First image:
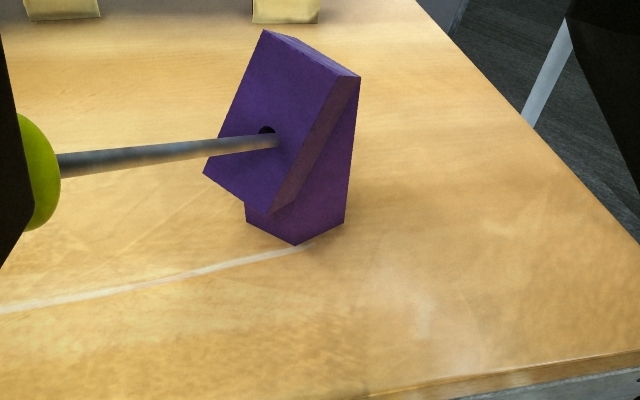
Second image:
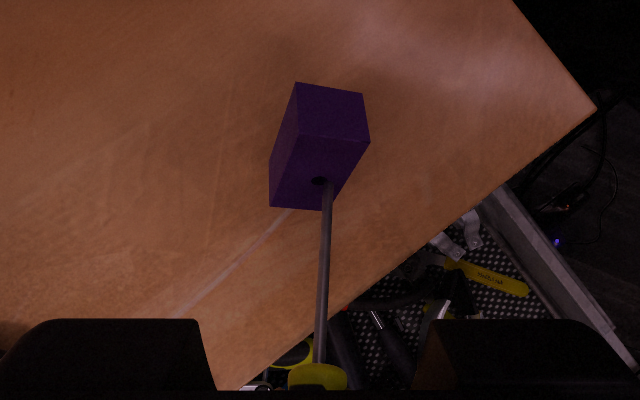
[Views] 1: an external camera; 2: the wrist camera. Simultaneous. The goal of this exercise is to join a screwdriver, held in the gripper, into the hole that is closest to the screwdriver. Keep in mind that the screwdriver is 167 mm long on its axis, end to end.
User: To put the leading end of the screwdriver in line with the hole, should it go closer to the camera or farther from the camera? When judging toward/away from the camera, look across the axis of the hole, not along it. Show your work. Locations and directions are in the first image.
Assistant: The first image: leading end at (275, 139), hole at (267, 137)
The second image: leading end at (328, 182), hole at (319, 180)
Let g be the gap along the axis, d the offset away from the first image's camera, and s the offset downward in the first image
s ≈ 1.5 mm
In the first image it looks -2.6 mm out along the axis: 0.47 g + 0.88 d - 0.01 s = -2.6
In the second image it looks 1.2 mm out along the axis: 0.83 g + 0.23 d + 0.5 s = 1.2
Solving: g = 1.6 mm, d = -3.8 mm
So: Farther
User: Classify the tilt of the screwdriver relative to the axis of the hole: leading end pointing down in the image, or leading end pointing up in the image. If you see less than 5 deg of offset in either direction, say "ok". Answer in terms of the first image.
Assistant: ok
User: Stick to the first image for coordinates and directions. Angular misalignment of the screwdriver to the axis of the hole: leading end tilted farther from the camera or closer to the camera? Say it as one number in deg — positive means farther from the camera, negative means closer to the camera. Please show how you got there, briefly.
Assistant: If it were straight, the screwdriver would be seen about 27° from end-on
It's seen about 33° from end-on
Its tail end leans 33 - 27 = 6° farther from the camera, so its leading end points closer to the camera
So: -6
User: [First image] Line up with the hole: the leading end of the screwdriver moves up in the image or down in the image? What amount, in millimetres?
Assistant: Up, 1.5 mm
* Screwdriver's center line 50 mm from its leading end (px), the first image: (161, 154)
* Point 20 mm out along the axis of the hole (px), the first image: (237, 144)
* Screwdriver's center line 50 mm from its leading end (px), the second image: (323, 289)
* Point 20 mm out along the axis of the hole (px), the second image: (322, 219)
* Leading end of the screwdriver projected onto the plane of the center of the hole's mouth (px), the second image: (328, 179)
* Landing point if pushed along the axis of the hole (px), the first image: (277, 139)
